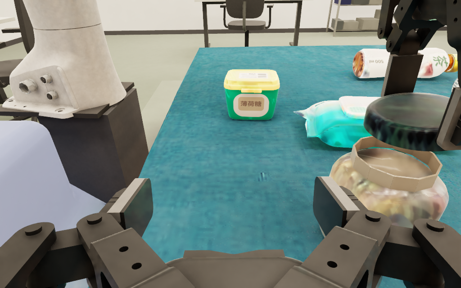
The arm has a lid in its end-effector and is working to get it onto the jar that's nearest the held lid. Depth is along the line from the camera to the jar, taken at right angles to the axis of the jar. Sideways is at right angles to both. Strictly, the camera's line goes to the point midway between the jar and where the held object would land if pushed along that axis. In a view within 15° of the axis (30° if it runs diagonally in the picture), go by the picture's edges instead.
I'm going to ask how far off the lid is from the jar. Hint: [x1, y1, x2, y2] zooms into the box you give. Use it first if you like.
[251, 50, 461, 260]
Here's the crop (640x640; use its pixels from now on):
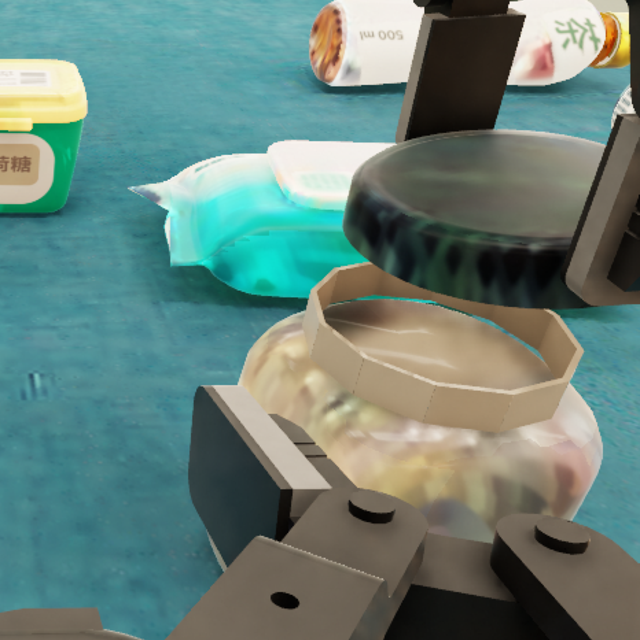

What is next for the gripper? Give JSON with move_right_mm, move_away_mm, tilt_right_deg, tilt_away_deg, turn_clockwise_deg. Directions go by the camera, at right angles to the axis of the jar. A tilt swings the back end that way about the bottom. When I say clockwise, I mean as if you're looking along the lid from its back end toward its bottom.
{"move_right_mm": -5.2, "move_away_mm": -4.3, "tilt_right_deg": 4, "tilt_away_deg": 3, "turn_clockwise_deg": 0}
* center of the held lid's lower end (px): [496, 234]
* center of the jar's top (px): [440, 318]
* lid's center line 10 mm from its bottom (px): [506, 197]
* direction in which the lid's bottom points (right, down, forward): [0.10, 0.85, 0.52]
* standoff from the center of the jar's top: 23.9 mm
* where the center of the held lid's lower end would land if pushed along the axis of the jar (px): [465, 317]
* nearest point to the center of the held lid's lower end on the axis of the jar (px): [469, 235]
